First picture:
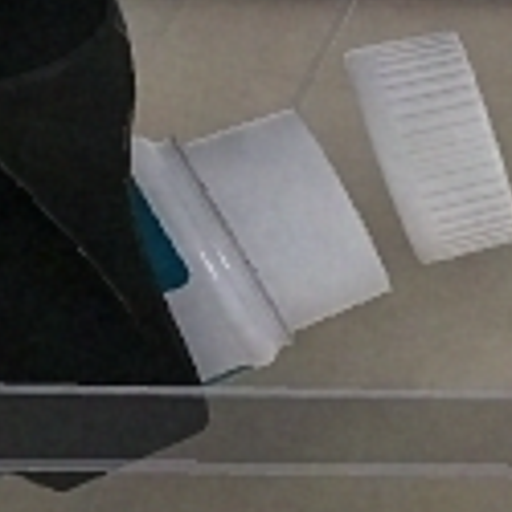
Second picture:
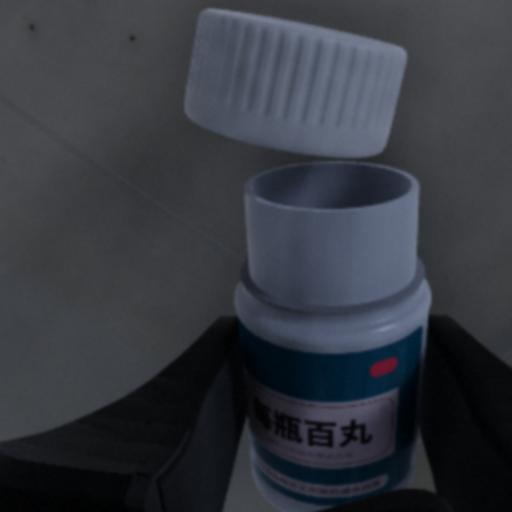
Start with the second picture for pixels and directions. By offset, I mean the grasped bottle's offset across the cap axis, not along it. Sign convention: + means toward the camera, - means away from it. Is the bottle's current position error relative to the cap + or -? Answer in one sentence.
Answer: The error is +.
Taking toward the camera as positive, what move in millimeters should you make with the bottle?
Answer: -1.5 mm
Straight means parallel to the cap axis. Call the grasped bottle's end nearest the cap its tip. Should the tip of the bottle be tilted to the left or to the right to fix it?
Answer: The tip should be tilted to the right.
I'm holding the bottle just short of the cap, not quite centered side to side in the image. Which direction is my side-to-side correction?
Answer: Leftward.
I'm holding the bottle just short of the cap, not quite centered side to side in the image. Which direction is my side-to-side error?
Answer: Rightward.
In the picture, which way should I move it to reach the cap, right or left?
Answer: left
